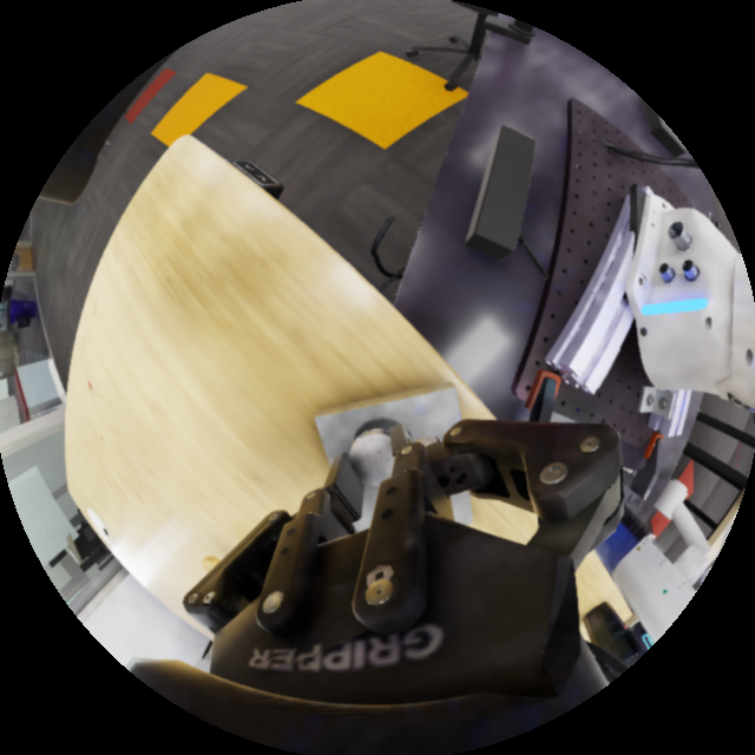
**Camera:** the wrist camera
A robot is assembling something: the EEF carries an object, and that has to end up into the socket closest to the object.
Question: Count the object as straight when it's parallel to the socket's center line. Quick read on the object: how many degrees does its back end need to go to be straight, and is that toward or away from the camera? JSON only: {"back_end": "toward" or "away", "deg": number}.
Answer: {"back_end": "away", "deg": 8}

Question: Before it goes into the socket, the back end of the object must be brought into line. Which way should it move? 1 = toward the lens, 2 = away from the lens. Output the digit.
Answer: 2
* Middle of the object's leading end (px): (378, 455)
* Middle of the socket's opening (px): (382, 446)
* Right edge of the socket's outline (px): (412, 450)
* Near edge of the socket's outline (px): (386, 418)
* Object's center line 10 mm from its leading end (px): (377, 461)
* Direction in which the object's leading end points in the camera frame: [0.05, -0.05, 1.00]
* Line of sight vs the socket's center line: 26°
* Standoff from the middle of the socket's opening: 11.8 mm
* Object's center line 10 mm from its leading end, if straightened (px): (376, 464)
